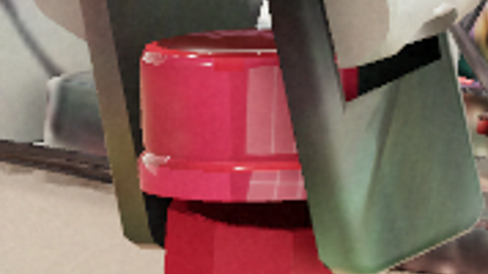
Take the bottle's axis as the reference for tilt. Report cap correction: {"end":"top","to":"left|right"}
{"end":"top","to":"right"}

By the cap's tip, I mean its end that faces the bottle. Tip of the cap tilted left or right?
Right

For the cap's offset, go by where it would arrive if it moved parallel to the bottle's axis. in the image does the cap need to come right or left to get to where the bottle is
right

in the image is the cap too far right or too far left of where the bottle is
too far left

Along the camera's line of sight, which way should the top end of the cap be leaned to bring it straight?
Toward the camera

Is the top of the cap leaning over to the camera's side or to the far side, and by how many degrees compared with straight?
To the far side, 4.9 degrees.

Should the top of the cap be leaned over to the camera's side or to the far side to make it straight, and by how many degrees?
To the camera's side, 4.9 degrees.
